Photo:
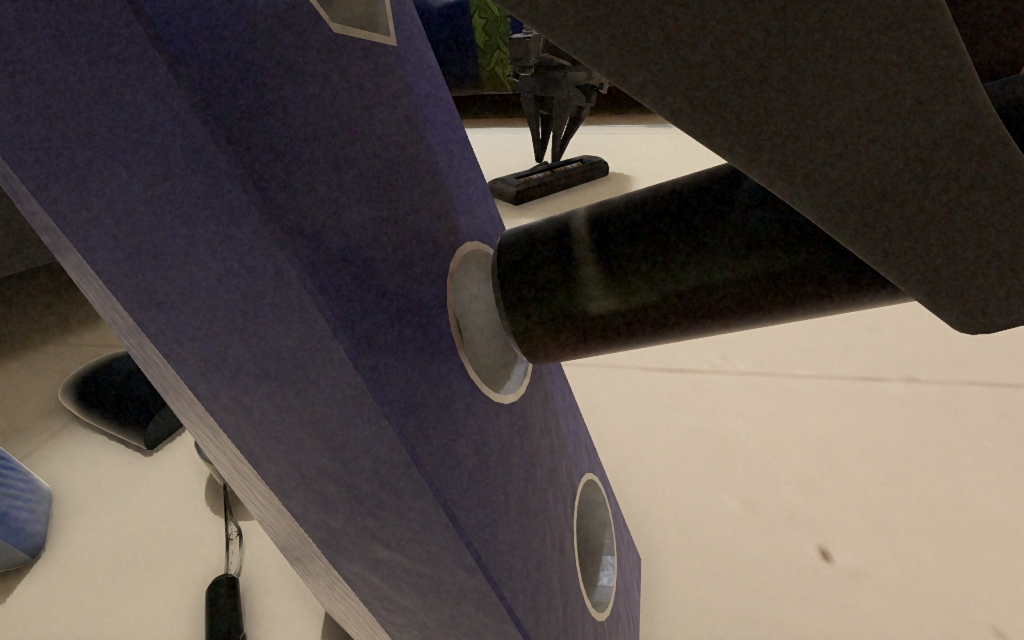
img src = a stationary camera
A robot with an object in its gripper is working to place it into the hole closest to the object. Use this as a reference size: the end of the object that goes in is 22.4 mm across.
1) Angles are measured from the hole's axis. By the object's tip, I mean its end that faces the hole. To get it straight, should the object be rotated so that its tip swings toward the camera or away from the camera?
Away from the camera

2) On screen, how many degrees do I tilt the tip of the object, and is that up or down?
1.7°, down

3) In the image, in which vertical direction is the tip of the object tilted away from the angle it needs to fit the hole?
Up

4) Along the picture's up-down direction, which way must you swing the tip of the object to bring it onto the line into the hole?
Downward

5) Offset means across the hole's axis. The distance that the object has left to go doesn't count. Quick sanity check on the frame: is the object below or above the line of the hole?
Above

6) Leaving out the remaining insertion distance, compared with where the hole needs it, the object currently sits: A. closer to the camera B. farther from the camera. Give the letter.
B

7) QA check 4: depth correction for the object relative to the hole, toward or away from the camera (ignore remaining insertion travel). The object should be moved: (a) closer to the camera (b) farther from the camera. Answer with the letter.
a

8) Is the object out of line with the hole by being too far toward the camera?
No
